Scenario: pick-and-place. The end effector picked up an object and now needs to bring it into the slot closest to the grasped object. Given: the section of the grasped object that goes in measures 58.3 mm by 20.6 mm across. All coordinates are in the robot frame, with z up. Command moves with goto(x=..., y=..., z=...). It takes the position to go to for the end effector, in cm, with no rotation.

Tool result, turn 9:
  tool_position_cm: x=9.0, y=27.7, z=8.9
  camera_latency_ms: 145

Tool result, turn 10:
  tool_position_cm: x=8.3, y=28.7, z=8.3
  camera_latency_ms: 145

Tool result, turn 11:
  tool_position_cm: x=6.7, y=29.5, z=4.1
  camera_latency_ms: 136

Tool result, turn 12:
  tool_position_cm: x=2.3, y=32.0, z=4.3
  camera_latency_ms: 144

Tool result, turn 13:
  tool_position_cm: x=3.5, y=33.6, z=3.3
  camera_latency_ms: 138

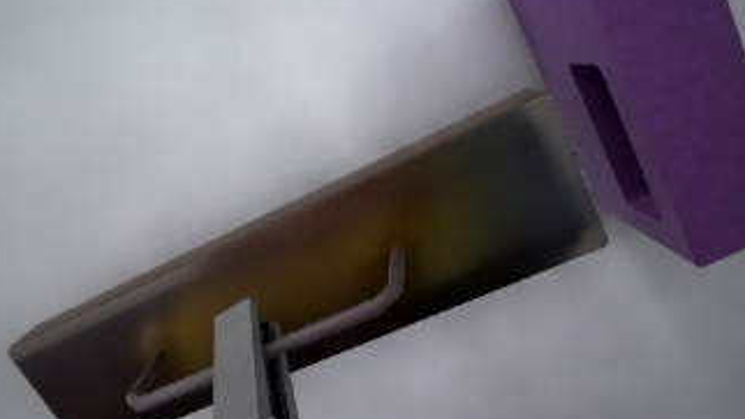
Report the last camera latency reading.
138 ms

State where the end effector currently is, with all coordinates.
x=3.5, y=33.6, z=3.3

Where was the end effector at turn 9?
x=9.0, y=27.7, z=8.9
